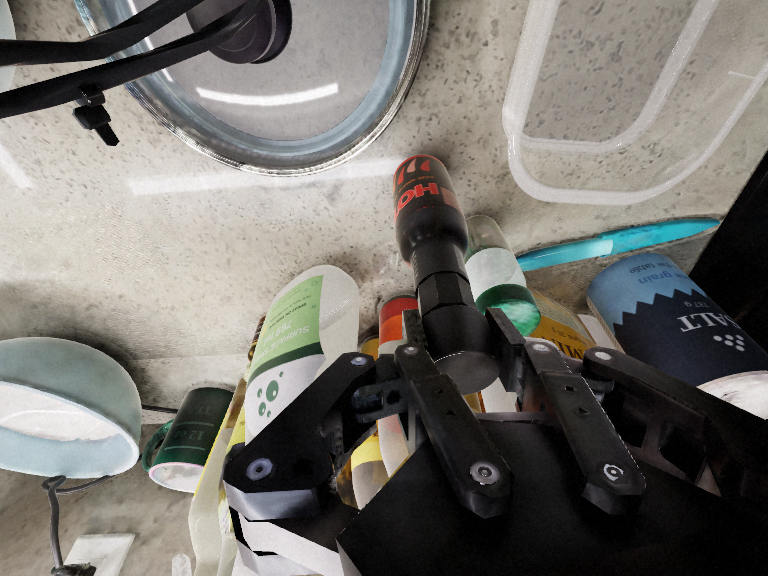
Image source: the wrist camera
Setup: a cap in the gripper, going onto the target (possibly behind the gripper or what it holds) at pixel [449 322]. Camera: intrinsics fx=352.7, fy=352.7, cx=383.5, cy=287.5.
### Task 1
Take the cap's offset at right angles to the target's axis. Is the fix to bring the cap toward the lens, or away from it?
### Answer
Away from the lens, 1.8 mm.
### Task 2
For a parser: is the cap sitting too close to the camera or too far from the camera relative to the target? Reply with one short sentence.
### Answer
It is too close to the camera.
